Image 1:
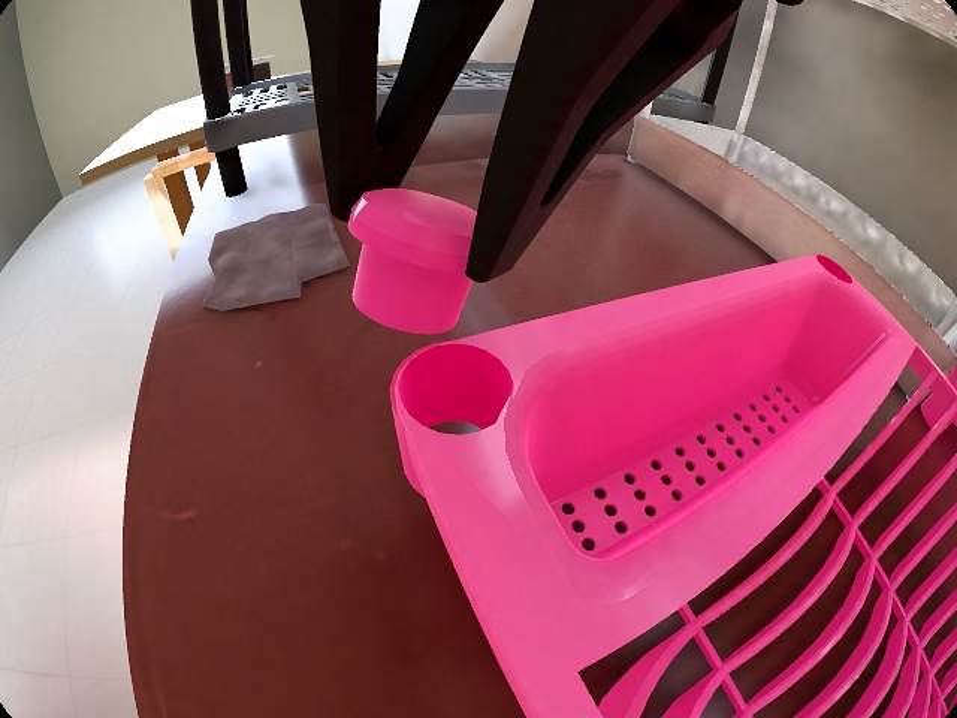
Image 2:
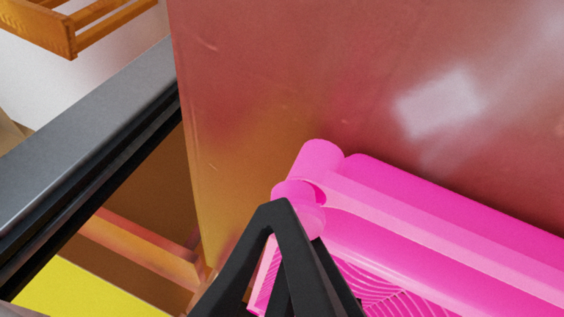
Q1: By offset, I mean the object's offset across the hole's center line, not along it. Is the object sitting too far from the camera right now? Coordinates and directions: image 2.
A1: No

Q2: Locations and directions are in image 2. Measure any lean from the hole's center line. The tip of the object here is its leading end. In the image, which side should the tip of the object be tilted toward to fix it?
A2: Right

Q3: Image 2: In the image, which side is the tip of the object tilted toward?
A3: Left

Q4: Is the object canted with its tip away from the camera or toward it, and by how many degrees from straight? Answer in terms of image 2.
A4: Tip away from the camera, 10°

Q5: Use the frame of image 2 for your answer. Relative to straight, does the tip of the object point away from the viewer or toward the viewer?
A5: away

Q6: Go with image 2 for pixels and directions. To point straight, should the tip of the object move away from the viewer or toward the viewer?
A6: toward

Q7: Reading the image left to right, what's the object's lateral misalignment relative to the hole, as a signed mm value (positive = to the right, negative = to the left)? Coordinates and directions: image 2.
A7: -6.3 mm

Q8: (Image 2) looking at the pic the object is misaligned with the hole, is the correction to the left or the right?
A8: to the right
